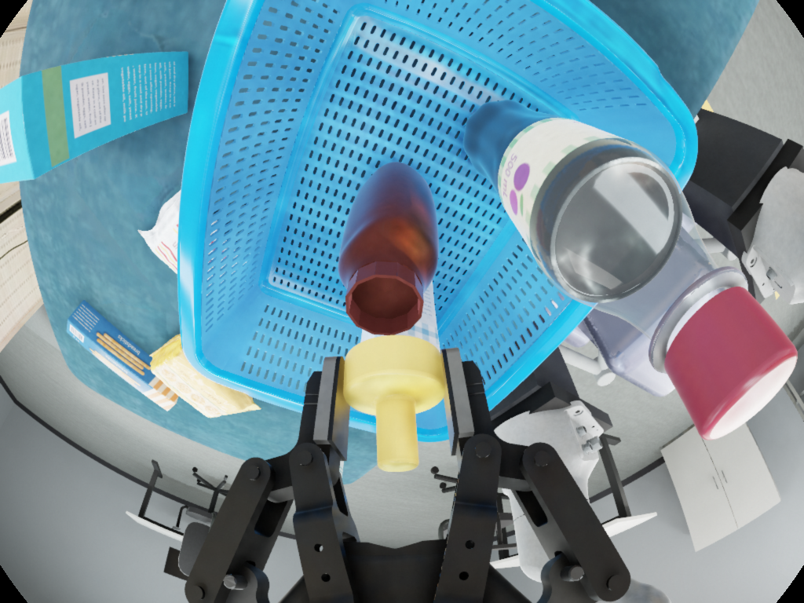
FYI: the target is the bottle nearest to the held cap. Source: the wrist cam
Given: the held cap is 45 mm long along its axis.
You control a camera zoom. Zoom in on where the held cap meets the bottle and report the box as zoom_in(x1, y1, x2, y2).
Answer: zoom_in(200, 210, 530, 540)
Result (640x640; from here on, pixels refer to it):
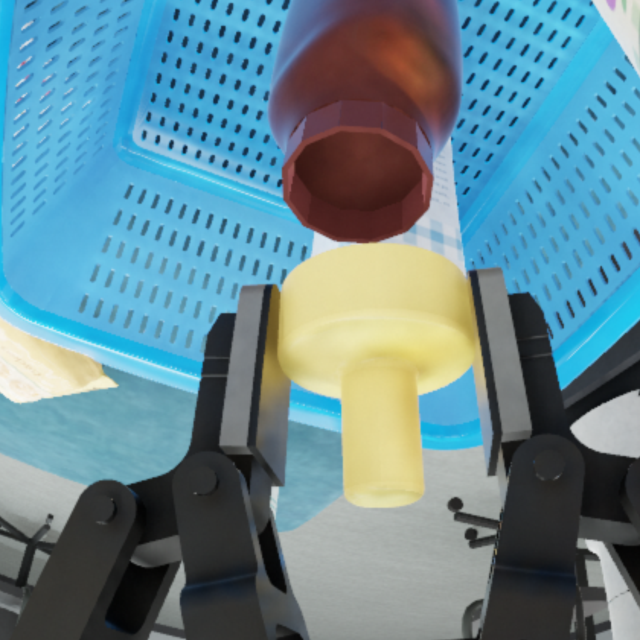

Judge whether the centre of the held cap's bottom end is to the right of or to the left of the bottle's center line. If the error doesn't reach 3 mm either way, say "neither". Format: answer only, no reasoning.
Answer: Right

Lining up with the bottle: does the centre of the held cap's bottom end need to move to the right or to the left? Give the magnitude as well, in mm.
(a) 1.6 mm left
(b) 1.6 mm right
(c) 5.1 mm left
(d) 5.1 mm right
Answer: c

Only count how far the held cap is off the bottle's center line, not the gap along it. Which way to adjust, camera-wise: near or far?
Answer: Near.

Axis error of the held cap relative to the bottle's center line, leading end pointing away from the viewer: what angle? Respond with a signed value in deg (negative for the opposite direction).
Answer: -9.6

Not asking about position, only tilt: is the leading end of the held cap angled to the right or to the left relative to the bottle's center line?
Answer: Left

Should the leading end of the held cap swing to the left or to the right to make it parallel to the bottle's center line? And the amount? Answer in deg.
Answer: 3.9 deg right
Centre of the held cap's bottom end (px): [374, 296]
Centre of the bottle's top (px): [356, 188]
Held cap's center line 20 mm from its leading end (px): [378, 381]
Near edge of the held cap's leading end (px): [380, 241]
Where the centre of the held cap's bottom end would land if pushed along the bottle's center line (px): [376, 233]
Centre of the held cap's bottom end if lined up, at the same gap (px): [352, 252]
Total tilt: 10.4 deg
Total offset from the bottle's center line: 14.3 mm
